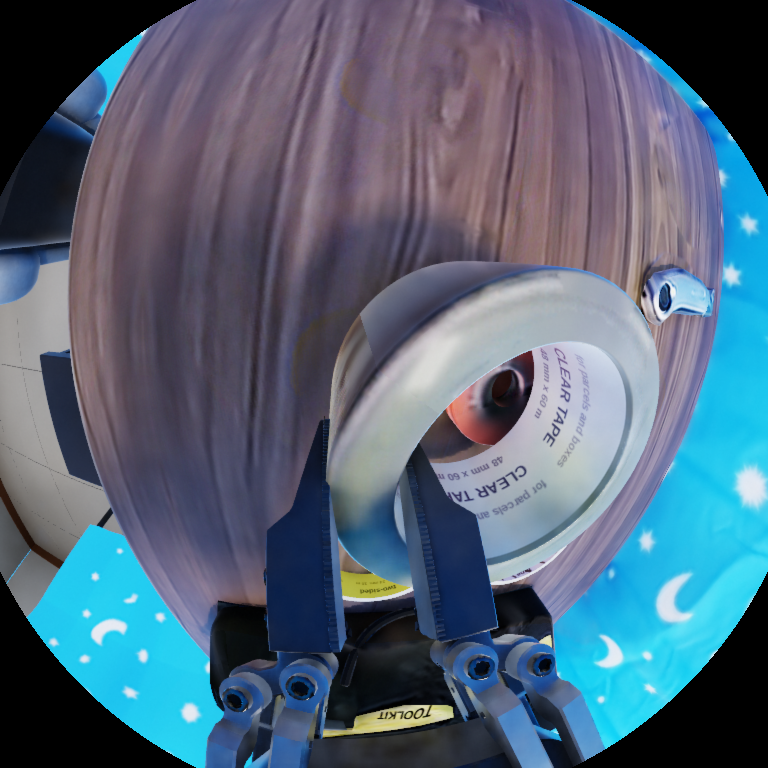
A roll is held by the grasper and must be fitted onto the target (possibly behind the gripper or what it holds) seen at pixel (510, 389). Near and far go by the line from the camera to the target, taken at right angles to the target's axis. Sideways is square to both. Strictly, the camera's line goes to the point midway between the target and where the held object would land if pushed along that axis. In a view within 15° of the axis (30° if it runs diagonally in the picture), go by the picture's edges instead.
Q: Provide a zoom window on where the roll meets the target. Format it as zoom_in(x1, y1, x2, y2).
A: zoom_in(200, 150, 630, 580)
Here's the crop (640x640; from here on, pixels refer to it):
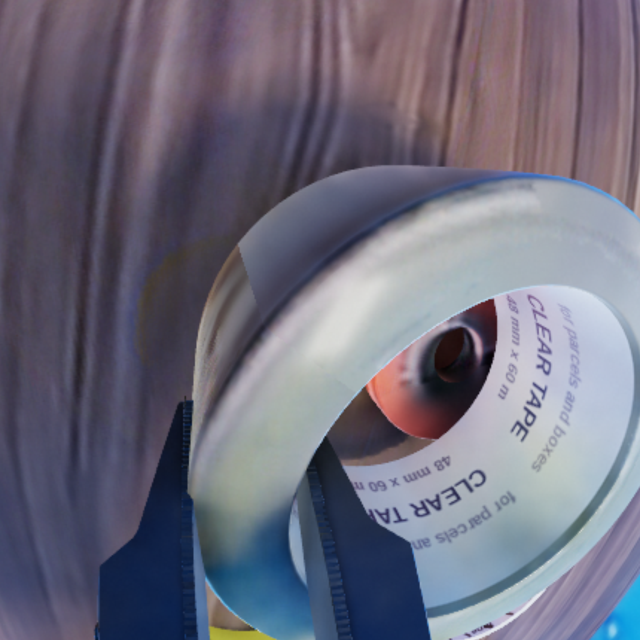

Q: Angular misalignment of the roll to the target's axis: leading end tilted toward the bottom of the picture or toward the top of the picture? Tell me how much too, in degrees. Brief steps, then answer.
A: Leading end at (387,359)
50 mm back along its center line: (467,454)
If it were straight, that would be at (471,440)
The difference has a component of 13.5 px toward the bottom of the picture
At about 4.66 px/mm, that's 13.5 / 4.66 = 2.9 mm
Its rear end leans asin(2.9 / 50) = 3° that way, so its leading end points toward the top of the picture
So: 3° up

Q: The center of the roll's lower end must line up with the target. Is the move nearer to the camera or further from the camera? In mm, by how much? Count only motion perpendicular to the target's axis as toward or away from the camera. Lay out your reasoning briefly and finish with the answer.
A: Leading end at (387,359), target at (461,357)
Gap along the axis ≈ 8.8 mm
Pushed straight on, it lands at (377,350)
Its miss has a component of 71.1 px nearer to the camera
Scale that way ≈ 2.44 px/mm
Offset = 71.1 / 2.44 = 29.1 mm
So: 29.1 mm further

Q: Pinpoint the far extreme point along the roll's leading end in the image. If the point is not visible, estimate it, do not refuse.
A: (488,433)

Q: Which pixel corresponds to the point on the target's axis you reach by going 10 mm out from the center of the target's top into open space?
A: (476,367)

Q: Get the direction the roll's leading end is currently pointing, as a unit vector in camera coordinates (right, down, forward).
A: [-0.13, -0.39, 0.91]
